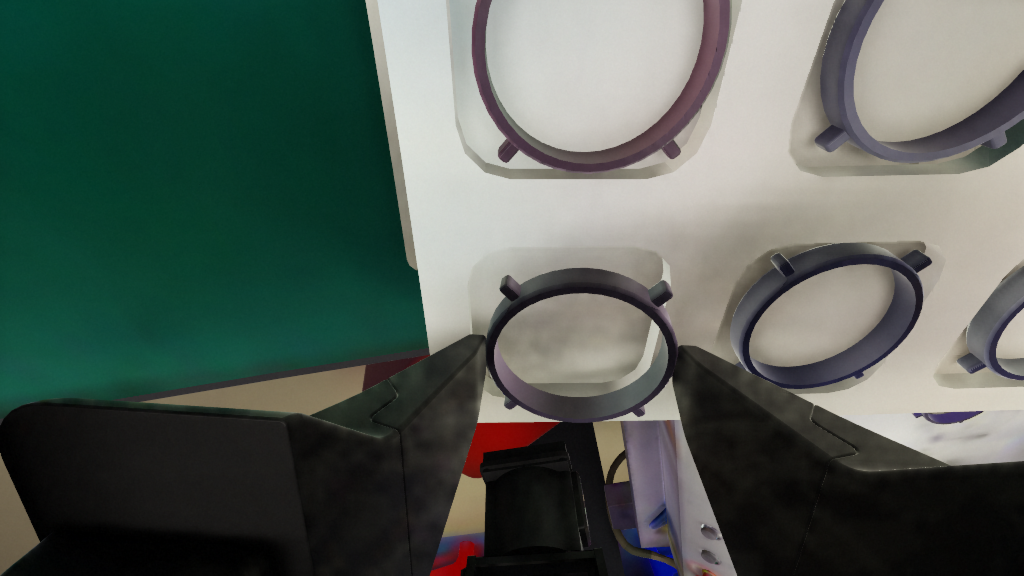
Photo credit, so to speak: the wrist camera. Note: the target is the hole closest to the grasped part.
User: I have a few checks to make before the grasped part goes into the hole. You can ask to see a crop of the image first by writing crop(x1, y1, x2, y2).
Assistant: crop(360, 90, 810, 540)
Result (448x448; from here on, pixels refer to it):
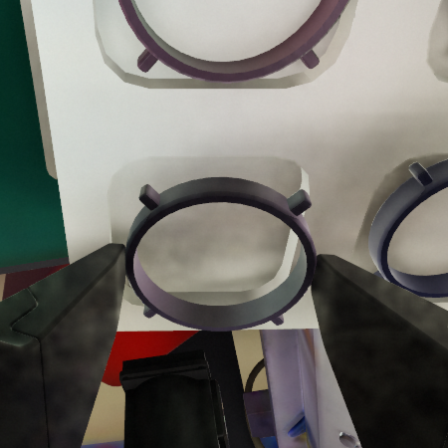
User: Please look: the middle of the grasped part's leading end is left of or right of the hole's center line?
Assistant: right
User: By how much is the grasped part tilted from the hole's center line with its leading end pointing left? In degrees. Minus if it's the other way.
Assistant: -6.1
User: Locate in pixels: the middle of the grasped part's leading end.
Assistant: (217, 250)
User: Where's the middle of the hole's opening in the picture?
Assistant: (204, 239)
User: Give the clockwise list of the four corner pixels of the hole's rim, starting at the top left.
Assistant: (103, 154), (320, 154), (281, 306), (112, 308)
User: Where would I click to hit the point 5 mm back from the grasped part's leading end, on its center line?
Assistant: (217, 264)
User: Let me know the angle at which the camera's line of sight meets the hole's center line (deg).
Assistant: 40.7
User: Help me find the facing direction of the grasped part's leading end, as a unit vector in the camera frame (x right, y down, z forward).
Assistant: [0.08, -0.58, 0.81]
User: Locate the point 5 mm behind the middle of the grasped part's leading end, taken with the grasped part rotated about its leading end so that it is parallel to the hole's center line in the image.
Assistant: (220, 264)
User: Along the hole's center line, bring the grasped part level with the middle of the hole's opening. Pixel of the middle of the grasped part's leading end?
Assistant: (214, 237)
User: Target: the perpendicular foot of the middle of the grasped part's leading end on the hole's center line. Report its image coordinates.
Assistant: (206, 253)
